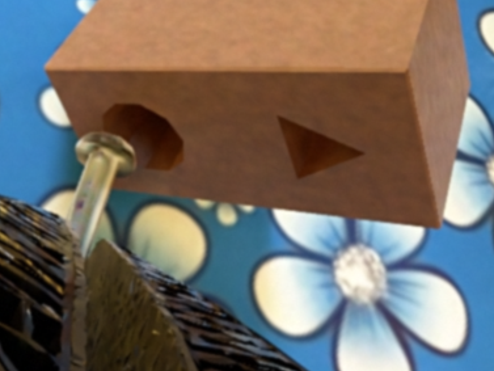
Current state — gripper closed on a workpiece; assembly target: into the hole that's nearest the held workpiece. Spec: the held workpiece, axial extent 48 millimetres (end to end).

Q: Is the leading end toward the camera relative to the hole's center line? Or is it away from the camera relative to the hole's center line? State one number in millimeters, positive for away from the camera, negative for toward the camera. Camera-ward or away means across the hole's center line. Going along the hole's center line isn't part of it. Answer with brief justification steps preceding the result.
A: Leading end at (109, 144), hole at (142, 137)
Gap along the axis ≈ 0.9 mm
Pushed straight in, it lands at (112, 141)
Its miss has a component of 19.7 px away from the camera
Scale that way ≈ 3.25 px/mm
Offset = 19.7 / 3.25 = 6.1 mm
=> 6.1

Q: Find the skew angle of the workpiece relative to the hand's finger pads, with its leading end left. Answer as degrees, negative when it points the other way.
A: 0
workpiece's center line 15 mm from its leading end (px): (85, 213)
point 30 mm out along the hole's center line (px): (61, 269)
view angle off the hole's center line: 53°
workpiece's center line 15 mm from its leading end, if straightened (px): (71, 204)
